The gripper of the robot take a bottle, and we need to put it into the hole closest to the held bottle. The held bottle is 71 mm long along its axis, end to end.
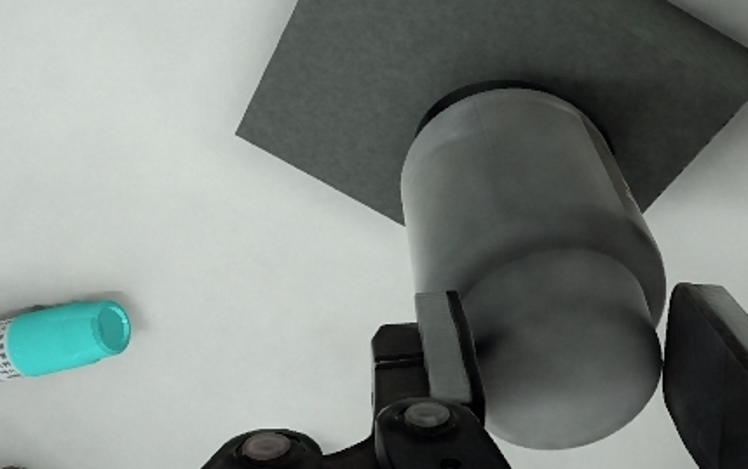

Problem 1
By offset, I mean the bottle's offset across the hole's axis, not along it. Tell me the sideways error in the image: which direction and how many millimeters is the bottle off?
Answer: Left, 1 mm
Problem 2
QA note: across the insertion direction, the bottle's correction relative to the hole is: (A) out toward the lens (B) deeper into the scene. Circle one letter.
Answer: B
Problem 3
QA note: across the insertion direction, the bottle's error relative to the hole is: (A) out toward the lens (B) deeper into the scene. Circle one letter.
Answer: A
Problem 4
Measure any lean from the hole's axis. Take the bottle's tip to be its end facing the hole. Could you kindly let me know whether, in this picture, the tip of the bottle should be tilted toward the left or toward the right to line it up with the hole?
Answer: The tip should be tilted toward the right.
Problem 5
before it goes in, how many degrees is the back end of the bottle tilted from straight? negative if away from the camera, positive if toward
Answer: +14°
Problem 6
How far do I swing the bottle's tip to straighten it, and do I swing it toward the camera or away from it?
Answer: 14°, toward the camera
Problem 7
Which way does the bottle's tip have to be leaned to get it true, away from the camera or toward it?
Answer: Toward
